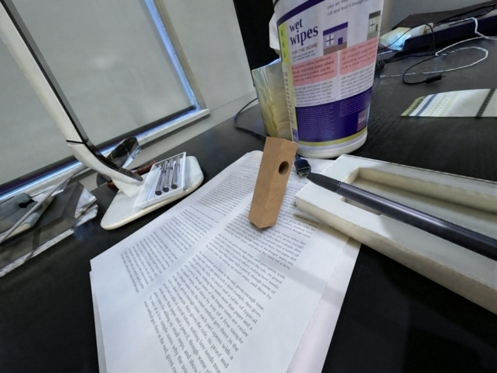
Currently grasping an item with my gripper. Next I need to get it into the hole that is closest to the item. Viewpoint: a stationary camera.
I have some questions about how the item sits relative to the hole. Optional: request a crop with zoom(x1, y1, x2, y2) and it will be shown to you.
zoom(240, 120, 360, 240)
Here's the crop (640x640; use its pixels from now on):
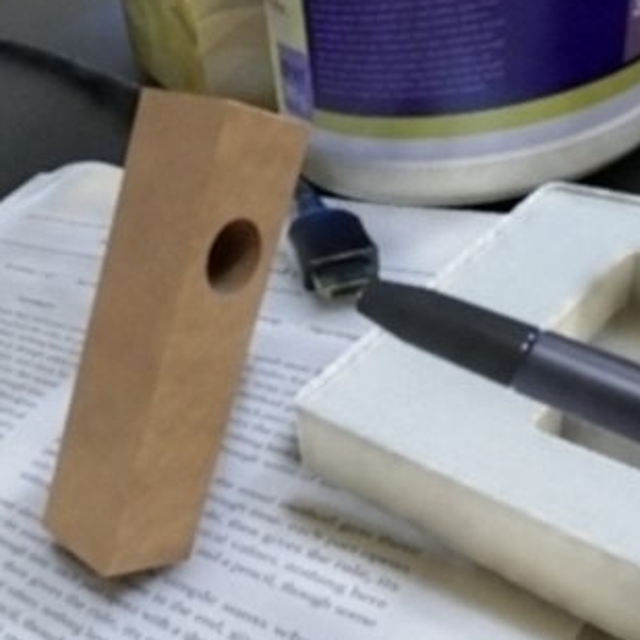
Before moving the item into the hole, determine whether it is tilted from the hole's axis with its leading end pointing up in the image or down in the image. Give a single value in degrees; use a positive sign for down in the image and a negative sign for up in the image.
-4
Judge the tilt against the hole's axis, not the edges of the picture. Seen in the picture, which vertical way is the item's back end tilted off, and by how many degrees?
Down, 4°
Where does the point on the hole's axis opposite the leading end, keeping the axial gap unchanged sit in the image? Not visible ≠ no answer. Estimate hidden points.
[394, 308]
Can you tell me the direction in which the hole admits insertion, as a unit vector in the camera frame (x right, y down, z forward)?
[-0.59, -0.32, 0.74]
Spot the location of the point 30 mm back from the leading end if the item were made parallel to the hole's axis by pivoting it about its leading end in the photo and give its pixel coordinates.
[600, 368]
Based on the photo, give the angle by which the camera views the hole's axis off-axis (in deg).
51°
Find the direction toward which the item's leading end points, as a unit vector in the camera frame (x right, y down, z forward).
[-0.72, -0.41, 0.56]
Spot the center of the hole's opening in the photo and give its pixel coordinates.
[234, 257]
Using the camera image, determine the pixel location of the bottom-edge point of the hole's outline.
[221, 296]
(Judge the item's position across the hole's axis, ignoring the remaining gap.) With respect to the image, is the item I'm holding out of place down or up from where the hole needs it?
up
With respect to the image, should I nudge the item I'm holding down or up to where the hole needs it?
down
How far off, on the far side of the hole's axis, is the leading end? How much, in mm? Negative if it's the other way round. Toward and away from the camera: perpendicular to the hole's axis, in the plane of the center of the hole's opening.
-10
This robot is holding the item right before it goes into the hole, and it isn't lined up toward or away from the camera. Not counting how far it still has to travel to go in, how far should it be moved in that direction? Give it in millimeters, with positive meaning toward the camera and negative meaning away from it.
-10 mm
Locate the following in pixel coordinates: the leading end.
[359, 292]
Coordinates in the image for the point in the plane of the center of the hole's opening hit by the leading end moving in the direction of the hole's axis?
[197, 241]
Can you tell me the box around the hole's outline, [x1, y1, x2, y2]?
[205, 217, 261, 296]
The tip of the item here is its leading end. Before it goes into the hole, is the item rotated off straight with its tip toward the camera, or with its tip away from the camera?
It's rotated with its tip toward the camera.
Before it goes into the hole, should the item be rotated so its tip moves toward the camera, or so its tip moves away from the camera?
It should be rotated so its tip moves away from the camera.
